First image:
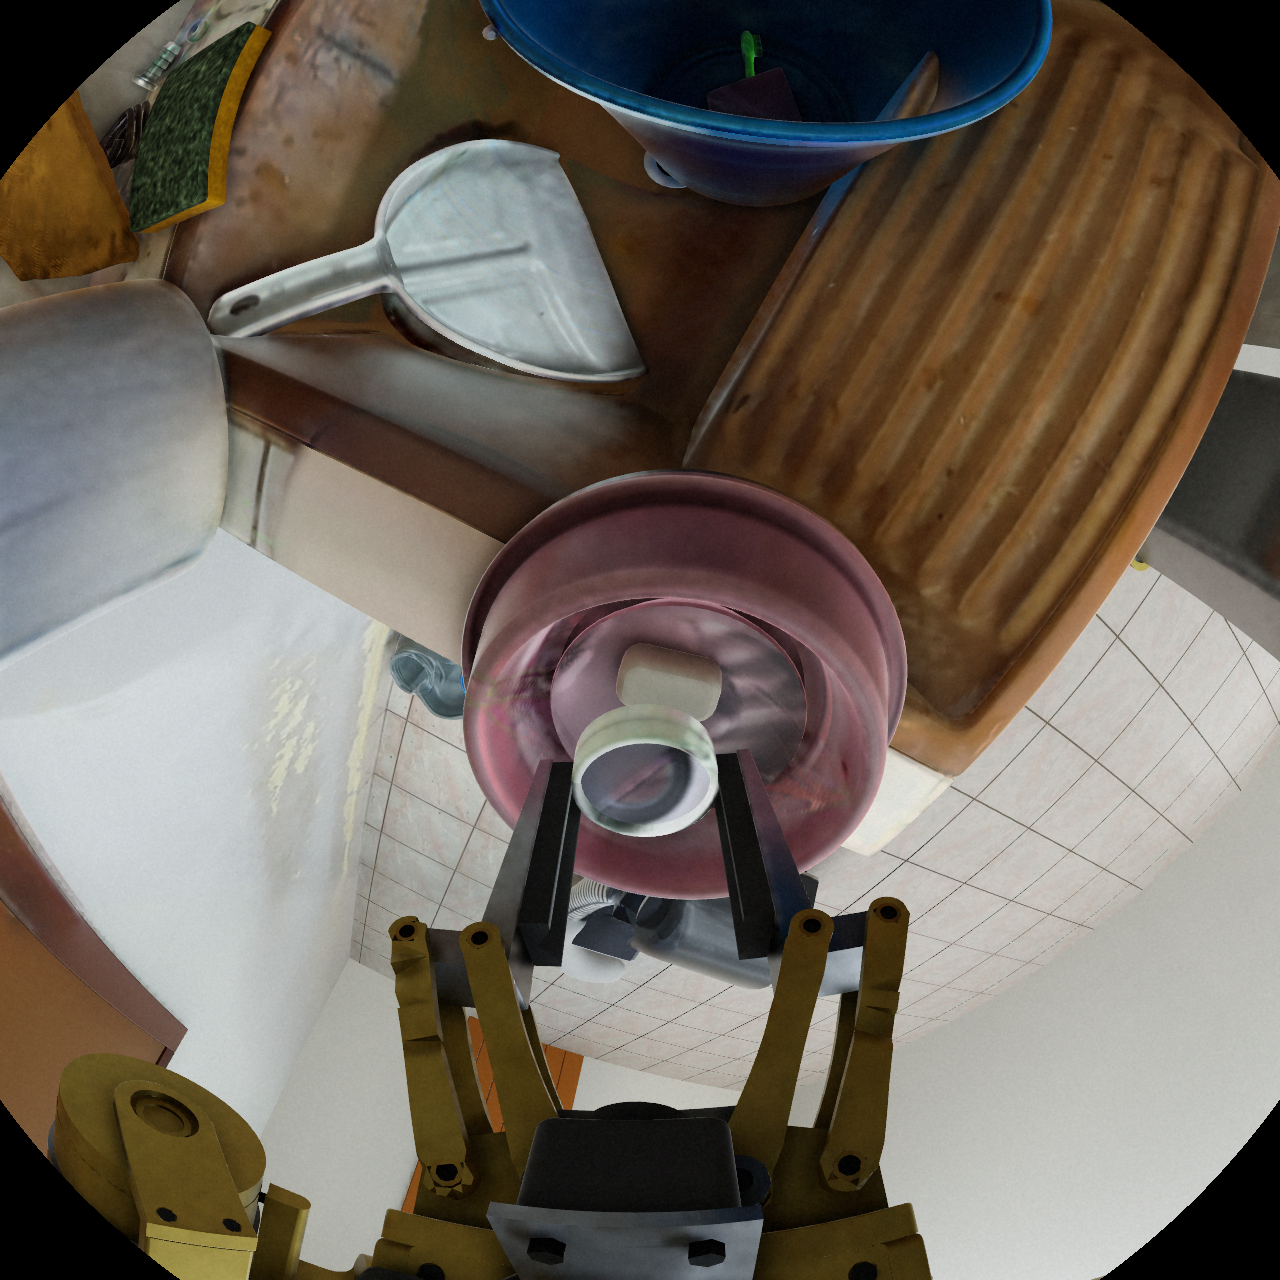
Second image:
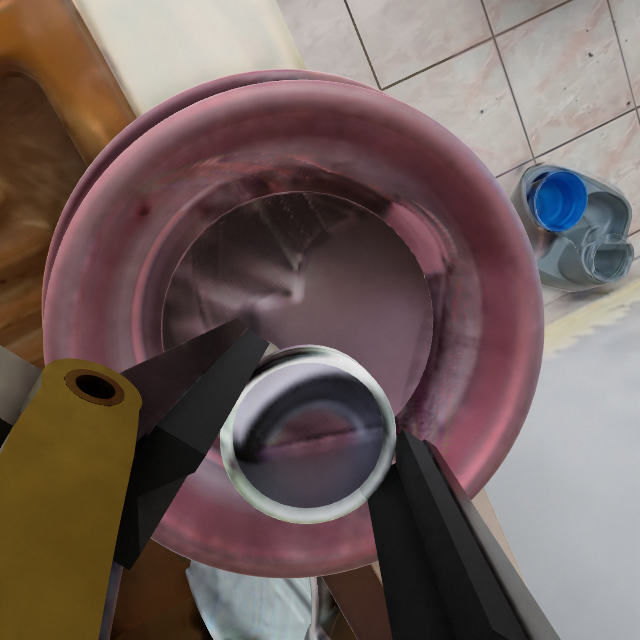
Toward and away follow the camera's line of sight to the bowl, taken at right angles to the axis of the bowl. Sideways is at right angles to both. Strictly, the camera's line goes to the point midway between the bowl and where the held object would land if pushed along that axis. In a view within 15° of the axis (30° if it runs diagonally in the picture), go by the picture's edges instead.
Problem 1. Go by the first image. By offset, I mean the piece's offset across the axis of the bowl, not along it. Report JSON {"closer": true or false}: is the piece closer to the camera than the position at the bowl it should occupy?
{"closer": true}
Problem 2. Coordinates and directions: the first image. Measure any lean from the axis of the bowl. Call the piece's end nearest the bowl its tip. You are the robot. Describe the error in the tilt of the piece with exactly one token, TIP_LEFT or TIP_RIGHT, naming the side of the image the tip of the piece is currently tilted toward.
TIP_LEFT
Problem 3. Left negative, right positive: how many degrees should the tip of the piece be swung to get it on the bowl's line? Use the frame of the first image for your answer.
8°
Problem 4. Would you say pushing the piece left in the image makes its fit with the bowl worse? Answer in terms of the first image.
Yes
